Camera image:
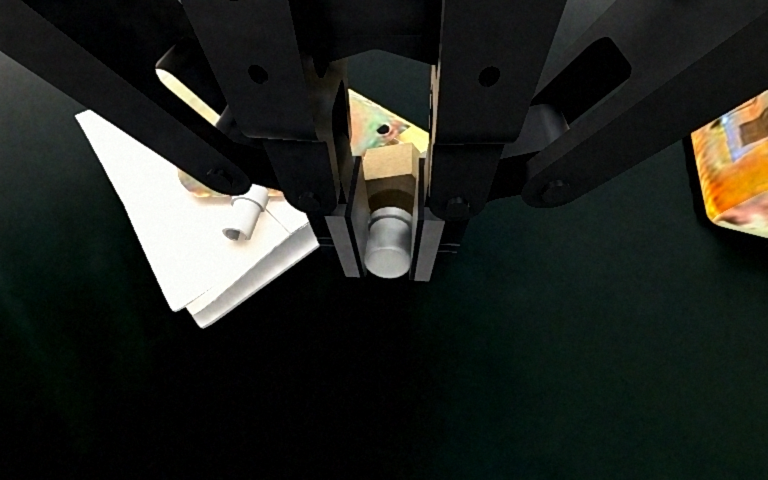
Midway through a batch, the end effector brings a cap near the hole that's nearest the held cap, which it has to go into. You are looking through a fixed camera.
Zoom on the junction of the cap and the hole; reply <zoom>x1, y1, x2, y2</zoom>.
<zoom>300, 130, 450, 280</zoom>
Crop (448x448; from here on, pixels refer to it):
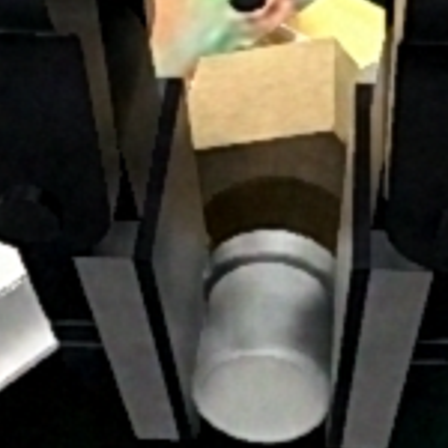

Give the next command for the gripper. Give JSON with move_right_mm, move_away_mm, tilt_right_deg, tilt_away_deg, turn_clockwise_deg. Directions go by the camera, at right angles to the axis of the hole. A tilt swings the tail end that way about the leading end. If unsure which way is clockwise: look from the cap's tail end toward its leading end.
{"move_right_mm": 0.1, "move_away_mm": -3.5, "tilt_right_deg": 0, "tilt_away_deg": -1, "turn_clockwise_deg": 0}

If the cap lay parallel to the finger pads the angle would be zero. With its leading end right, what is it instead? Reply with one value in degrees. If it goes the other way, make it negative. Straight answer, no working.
0.0

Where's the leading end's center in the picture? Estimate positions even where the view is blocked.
(272, 289)

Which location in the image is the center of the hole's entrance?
(276, 253)

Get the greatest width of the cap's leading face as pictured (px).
149 px

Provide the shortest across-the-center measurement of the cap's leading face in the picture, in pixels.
115 px

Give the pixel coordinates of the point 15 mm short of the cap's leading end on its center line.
(263, 373)

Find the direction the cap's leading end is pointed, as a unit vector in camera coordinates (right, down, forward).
[0.09, -0.66, 0.75]

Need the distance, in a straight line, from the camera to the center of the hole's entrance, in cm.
10.9 cm

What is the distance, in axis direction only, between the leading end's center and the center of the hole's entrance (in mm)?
2.9 mm

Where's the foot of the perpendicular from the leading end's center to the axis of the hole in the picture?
(275, 267)

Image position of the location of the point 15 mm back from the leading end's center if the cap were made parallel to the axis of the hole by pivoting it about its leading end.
(265, 372)
